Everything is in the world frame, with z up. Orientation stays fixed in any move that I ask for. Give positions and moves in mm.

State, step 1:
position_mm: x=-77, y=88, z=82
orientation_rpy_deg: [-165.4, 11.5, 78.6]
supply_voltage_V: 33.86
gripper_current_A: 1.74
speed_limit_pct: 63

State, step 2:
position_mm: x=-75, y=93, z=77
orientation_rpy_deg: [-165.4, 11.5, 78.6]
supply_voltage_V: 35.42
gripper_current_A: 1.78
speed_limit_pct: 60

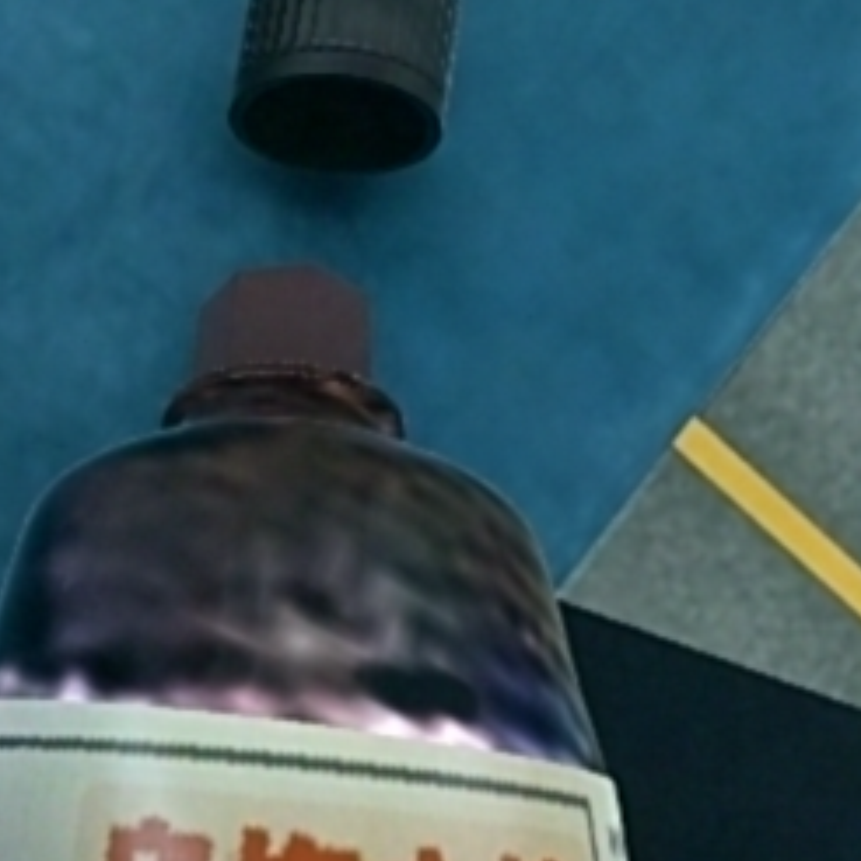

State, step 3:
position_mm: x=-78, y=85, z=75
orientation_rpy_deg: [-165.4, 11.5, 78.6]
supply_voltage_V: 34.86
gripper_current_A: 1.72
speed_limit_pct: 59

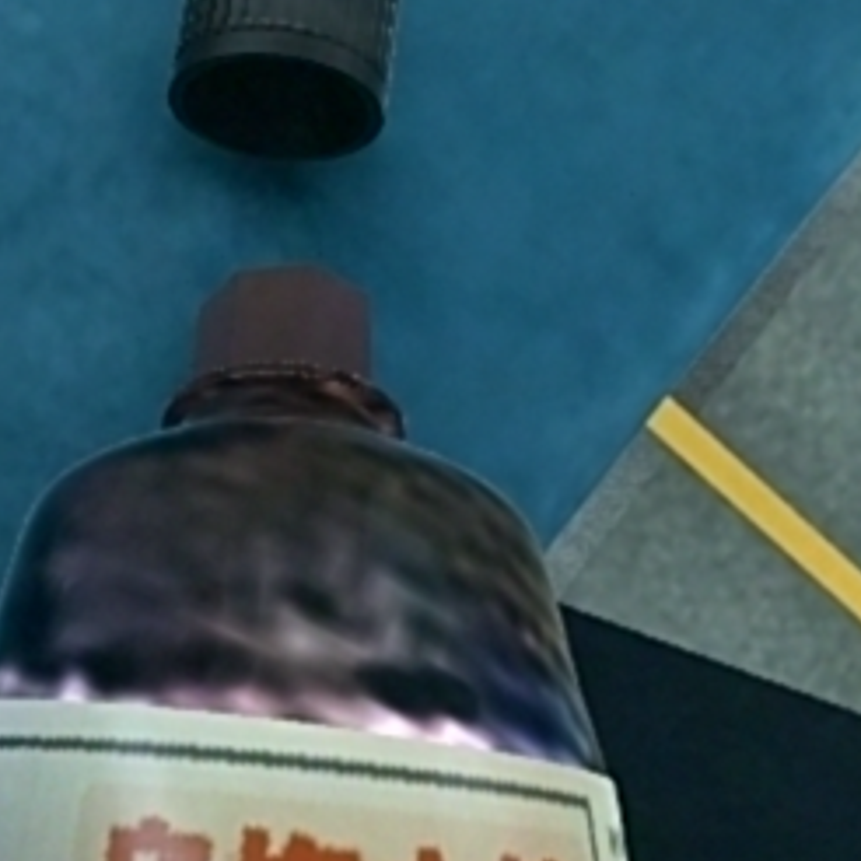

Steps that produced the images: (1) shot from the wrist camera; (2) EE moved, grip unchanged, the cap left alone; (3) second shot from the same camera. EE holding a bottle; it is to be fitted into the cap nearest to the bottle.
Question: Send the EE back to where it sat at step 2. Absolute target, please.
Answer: x=-75, y=93, z=77

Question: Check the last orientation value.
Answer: [-165.4, 11.5, 78.6]

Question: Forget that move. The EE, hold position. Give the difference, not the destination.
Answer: x=0, y=0, z=0
